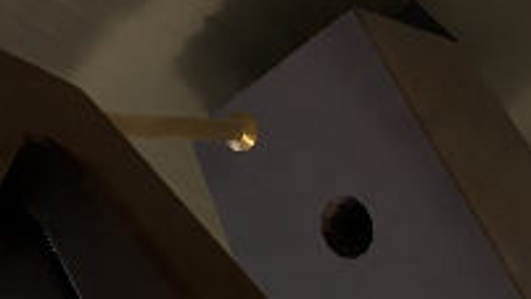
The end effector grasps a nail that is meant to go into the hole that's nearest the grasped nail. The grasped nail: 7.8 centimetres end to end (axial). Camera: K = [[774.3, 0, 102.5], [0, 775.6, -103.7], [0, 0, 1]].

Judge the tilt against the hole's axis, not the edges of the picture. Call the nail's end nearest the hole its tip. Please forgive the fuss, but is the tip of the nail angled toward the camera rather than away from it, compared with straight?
No

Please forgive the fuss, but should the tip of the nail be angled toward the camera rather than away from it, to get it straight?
Yes

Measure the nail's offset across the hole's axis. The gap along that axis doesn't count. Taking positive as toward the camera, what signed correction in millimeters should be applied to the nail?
+8.0 mm

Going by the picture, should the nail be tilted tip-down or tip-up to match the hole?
tip-down

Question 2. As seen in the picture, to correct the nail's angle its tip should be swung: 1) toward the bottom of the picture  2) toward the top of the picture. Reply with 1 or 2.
1

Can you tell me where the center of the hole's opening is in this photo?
[346, 226]

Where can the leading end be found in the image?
[244, 131]

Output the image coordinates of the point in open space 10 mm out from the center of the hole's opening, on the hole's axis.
[297, 225]

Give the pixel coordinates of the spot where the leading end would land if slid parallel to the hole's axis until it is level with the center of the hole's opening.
[291, 138]

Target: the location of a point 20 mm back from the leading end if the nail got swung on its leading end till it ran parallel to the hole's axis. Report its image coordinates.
[128, 114]
